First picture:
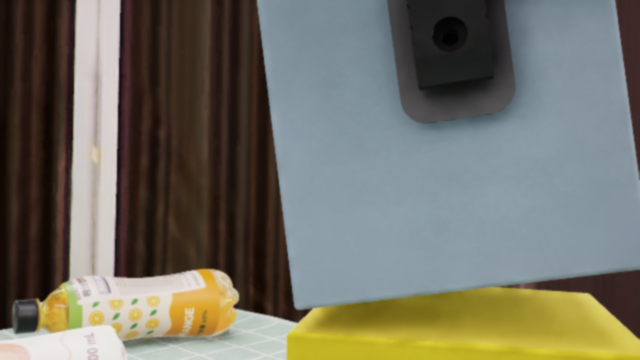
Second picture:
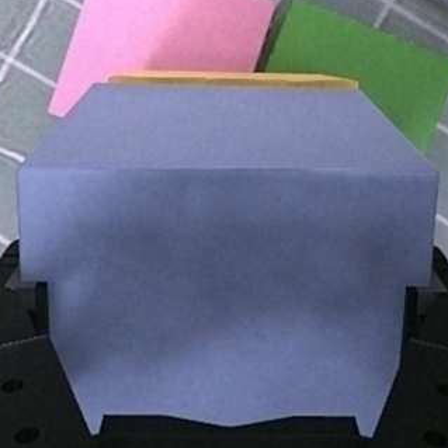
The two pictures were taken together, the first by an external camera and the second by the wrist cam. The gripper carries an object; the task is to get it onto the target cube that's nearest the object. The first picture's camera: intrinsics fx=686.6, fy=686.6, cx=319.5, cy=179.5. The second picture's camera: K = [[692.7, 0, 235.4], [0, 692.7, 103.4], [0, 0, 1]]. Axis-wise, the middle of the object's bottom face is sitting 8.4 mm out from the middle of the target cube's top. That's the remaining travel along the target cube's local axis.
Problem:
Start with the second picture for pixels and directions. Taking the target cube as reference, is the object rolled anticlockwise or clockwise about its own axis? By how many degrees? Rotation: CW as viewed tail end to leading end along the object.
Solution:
0°

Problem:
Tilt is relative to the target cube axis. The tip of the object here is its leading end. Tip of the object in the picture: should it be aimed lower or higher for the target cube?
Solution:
lower

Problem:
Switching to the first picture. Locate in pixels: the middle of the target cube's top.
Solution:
(464, 306)

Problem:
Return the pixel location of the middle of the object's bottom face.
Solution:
(464, 270)

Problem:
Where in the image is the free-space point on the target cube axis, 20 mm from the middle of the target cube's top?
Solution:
(466, 224)

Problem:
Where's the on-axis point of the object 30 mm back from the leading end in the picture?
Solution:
(447, 149)

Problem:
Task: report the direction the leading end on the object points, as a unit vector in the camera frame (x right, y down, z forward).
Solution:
[0.13, 0.99, -0.02]

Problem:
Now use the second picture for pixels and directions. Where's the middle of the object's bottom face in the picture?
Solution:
(225, 210)

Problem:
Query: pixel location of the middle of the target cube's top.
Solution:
(231, 203)

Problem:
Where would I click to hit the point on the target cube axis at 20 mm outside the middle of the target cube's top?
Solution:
(232, 219)

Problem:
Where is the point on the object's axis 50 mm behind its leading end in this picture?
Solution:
(225, 304)

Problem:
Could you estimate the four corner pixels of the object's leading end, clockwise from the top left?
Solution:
(92, 81), (362, 87), (345, 328), (98, 324)

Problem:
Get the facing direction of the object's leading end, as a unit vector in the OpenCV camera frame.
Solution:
[-0.02, -0.23, 0.97]

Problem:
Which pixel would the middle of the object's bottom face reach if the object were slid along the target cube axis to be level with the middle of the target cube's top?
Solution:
(225, 203)

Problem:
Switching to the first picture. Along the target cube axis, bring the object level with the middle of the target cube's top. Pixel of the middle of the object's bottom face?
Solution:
(463, 304)
